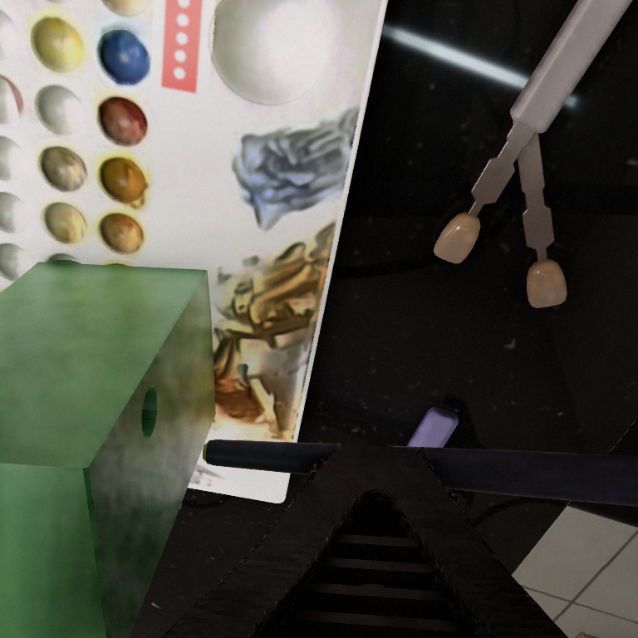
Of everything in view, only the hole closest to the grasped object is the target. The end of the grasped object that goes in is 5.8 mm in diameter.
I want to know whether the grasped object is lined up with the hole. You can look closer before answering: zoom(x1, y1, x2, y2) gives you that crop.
zoom(110, 290, 380, 560)
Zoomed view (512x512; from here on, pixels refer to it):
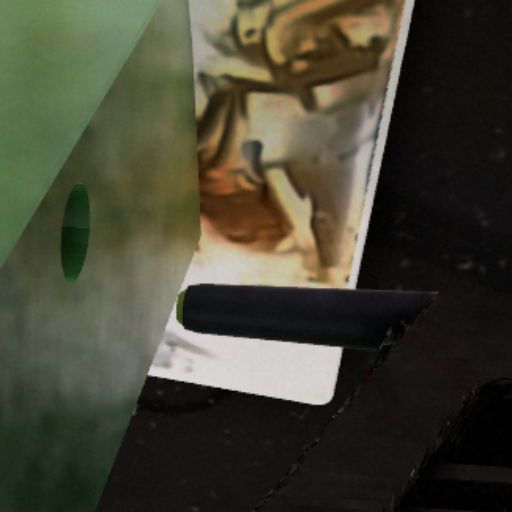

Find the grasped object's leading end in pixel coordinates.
(179, 306)

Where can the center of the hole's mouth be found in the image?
(75, 232)

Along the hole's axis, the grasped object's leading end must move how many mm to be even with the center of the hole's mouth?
9.1 mm

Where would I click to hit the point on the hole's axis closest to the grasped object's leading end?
(169, 238)

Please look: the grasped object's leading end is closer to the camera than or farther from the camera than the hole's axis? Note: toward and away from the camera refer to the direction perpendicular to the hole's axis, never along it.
Farther

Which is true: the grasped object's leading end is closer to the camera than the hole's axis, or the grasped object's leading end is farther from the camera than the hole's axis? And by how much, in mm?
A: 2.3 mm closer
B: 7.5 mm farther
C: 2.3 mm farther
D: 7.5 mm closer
B

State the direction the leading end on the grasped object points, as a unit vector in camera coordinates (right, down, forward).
[-1.00, -0.05, 0.07]

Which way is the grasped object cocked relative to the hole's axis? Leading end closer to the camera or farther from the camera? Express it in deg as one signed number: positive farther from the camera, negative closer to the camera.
1

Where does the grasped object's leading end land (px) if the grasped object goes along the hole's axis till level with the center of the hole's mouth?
(90, 301)

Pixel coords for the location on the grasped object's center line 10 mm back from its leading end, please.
(278, 313)

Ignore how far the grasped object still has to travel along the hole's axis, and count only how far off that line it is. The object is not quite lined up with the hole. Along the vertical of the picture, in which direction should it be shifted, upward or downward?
Upward

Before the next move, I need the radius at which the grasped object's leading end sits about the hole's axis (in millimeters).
9.9
